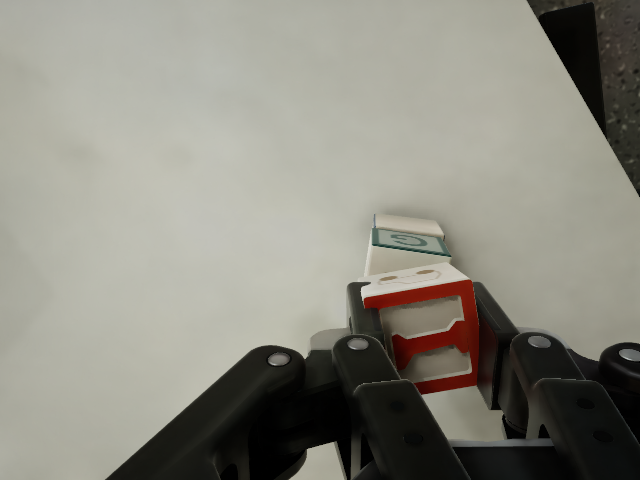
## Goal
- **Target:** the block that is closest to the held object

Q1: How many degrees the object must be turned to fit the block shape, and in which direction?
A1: 18° clockwise
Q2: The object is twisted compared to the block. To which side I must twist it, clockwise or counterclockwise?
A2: Clockwise
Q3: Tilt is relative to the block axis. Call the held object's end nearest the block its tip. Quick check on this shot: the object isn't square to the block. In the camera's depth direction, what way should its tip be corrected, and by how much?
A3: Toward the camera, 6°
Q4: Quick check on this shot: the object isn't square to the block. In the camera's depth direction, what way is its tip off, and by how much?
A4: Away from the camera, 6°
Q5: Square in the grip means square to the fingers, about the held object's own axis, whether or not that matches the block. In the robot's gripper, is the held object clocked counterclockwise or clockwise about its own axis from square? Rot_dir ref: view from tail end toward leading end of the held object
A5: counterclockwise
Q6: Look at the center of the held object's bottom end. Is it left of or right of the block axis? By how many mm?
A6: left, 0.2 mm
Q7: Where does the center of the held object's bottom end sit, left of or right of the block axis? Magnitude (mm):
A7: left, 0.2 mm
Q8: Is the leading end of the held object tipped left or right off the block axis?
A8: left
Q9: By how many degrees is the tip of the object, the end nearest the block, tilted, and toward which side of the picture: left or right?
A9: 6° to the left
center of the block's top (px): (405, 288)
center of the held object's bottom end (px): (409, 313)
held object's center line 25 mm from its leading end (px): (422, 335)
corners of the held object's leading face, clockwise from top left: (356, 277), (447, 261), (461, 349), (372, 364)
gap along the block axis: 26.9 mm
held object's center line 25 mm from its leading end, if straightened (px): (415, 346)
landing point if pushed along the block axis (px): (404, 287)
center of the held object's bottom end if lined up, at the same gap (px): (410, 314)
